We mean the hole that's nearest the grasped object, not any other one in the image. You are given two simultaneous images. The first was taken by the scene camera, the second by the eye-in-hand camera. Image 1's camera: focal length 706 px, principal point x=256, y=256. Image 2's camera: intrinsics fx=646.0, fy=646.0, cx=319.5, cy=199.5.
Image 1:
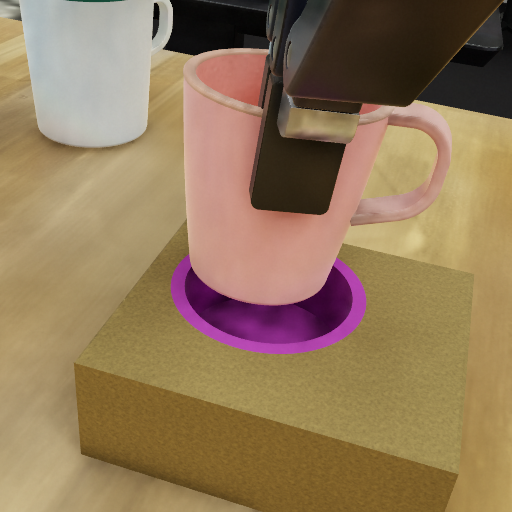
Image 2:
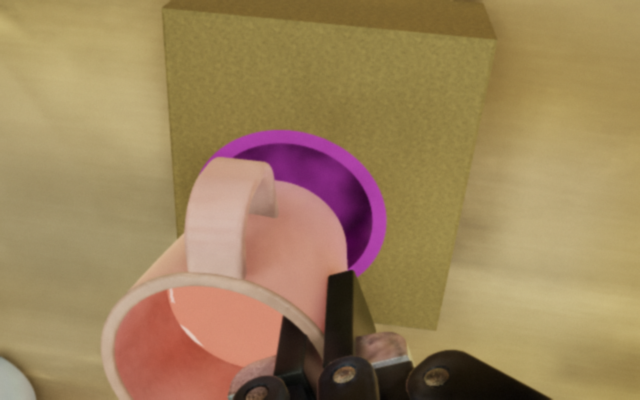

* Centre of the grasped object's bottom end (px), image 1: x=258, y=267
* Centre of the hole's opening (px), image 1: x=268, y=287
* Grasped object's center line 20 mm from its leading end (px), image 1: x=266, y=216
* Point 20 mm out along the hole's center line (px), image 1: x=274, y=239
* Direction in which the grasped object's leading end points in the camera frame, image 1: [-0.14, 0.85, 0.51]
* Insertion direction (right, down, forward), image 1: [-0.09, 0.83, 0.56]
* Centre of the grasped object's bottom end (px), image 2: x=278, y=240
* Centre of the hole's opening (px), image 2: x=288, y=219
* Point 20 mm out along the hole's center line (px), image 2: x=278, y=253
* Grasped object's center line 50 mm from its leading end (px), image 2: x=236, y=336
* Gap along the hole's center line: 5.6 mm
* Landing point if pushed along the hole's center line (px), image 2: x=281, y=230
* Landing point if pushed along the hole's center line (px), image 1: x=256, y=280
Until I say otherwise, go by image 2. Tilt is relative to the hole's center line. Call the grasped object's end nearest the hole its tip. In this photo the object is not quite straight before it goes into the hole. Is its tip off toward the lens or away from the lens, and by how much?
Away from the lens, 2°
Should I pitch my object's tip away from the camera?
No.
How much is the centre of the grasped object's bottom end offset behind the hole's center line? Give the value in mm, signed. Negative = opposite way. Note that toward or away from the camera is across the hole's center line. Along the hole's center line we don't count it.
5.5
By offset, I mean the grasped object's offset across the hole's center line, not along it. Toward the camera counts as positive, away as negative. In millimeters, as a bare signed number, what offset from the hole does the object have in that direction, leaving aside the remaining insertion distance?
-5.5
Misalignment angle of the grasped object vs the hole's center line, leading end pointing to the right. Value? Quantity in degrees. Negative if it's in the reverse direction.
4
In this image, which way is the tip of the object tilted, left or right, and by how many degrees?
Right, 4 degrees
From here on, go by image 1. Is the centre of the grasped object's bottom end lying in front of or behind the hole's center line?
Behind
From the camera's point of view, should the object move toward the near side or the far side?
Toward the near side.
